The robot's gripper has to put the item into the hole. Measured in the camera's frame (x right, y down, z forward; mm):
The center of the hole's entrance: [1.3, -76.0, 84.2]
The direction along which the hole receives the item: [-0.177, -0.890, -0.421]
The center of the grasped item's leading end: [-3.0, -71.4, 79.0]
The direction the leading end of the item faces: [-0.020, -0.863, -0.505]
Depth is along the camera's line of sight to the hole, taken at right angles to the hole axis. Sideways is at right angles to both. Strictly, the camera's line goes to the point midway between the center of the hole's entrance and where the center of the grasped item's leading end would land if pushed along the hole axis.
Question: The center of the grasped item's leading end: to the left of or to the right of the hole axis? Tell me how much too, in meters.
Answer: Left, 0.0043 m
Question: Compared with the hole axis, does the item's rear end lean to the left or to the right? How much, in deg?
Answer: Left, 9.2°
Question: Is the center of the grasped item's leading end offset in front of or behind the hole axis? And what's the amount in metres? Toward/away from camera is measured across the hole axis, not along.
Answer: In front, 0.0069 m
